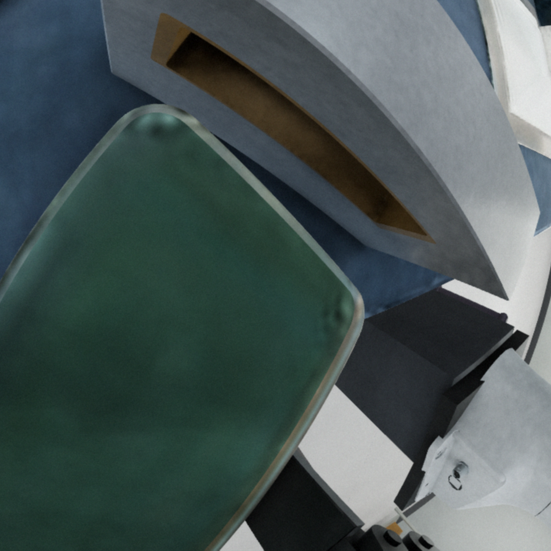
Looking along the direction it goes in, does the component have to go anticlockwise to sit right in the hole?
Yes

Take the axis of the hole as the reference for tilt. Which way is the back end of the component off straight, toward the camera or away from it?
Toward the camera, by 18°.

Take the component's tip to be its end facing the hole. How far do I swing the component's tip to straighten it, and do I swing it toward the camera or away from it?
18°, toward the camera
